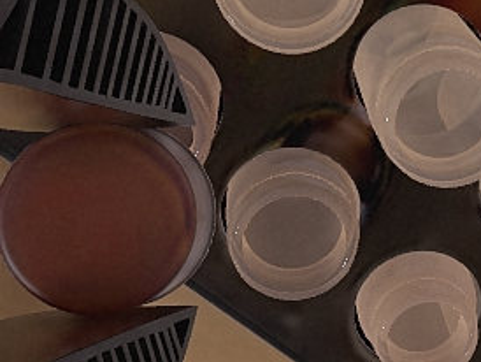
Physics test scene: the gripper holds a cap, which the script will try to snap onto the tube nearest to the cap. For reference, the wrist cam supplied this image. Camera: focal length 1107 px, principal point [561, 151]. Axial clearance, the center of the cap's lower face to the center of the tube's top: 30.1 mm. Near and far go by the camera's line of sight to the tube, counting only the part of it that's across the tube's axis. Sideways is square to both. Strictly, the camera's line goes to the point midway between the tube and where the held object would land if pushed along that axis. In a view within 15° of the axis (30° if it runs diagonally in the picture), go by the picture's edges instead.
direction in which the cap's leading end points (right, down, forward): [-0.14, 0.01, 0.99]
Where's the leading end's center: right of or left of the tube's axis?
right
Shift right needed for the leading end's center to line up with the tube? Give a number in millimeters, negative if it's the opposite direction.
-1.5
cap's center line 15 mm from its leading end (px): [94, 218]
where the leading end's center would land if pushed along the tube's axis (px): [137, 156]
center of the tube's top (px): [134, 141]
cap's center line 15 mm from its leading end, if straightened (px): [108, 249]
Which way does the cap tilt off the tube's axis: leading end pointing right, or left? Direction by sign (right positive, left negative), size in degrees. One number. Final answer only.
13
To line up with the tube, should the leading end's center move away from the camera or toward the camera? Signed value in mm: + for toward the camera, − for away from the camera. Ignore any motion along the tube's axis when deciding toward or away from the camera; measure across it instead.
2.8
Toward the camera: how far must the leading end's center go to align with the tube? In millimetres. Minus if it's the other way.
2.8
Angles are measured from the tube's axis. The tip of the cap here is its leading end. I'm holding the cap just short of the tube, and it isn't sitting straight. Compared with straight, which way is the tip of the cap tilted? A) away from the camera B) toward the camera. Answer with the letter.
A
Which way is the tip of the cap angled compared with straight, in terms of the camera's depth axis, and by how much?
Away from the camera, 16°
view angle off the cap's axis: 14 deg
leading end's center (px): [119, 214]
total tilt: 20 deg
